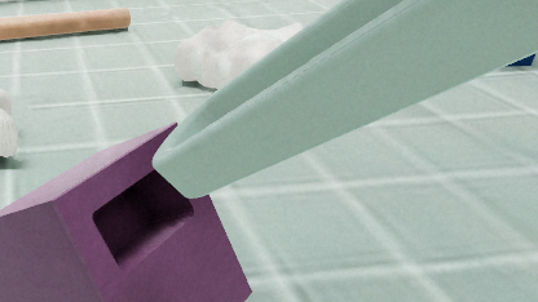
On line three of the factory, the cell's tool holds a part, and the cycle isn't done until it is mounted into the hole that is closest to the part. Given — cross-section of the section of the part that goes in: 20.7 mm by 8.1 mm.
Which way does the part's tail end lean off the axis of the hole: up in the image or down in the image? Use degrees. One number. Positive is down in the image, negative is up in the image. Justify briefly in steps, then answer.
Leading end at (179, 157)
30 mm back along its center line: (330, 69)
If it were straight, that would be at (364, 98)
The difference has a component of 34.6 px up in the image
At about 8.34 px/mm, that's 34.6 / 8.34 = 4.1 mm
Its tail end leans asin(4.1 / 30) = 8° that way, so its leading end points down in the image
Answer: -8
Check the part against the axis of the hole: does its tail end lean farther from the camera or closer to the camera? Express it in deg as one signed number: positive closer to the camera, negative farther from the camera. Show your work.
If it were straight, the part would be seen about 52° from end-on
It's seen about 42° from end-on
Its tail end leans 52 - 42 = 10° closer to the camera, so its leading end points farther from the camera
Answer: 10
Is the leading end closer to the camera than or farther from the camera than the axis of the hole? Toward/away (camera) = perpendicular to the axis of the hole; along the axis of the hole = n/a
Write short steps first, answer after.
Leading end at (179, 157), hole at (147, 214)
Gap along the axis ≈ 12.3 mm
Pushed straight in, it lands at (127, 174)
Its miss has a component of 9.1 px closer to the camera
Scale that way ≈ 3.75 px/mm
Offset = 9.1 / 3.75 = 2.4 mm
Answer: Closer
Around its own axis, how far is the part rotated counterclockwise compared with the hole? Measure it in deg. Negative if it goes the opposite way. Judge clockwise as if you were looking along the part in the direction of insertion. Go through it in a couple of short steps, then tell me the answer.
Across its leading end, its midline runs from (162, 140) to (195, 174)
Matched to the hole, that would run from (166, 137) to (191, 178)
So it's rolled about 14° counterclockwise
Answer: 14
